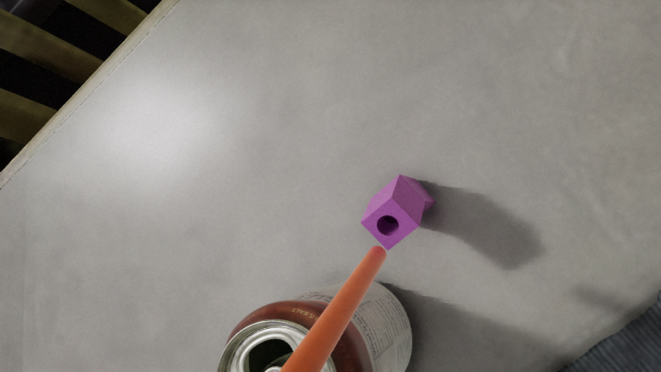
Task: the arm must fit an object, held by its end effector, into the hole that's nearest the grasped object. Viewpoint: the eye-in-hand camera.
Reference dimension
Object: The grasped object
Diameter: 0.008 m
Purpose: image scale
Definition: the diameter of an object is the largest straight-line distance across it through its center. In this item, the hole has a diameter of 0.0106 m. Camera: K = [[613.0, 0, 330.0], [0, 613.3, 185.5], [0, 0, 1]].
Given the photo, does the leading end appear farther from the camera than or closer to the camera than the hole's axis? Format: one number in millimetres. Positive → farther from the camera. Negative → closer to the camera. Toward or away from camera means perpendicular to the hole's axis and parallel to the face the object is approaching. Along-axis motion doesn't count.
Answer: 0

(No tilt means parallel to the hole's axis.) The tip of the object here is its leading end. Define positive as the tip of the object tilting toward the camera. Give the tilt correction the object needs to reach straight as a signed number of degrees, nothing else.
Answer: 14

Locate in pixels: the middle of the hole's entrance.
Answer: [387, 225]

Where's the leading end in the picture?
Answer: [377, 254]

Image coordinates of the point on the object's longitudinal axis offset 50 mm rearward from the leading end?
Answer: [357, 285]

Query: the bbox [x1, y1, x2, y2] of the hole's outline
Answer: [376, 215, 398, 235]

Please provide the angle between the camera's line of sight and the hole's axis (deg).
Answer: 26°

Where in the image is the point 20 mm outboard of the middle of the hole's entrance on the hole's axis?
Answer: [381, 243]

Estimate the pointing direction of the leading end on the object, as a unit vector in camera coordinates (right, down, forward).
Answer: [0.22, -0.11, 0.97]

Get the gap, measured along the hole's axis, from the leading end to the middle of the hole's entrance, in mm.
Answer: 31 mm

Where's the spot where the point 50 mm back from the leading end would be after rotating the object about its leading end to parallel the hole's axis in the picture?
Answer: [356, 318]

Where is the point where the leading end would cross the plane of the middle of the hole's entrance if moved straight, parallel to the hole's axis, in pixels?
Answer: [387, 225]

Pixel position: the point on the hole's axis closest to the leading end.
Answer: [377, 255]
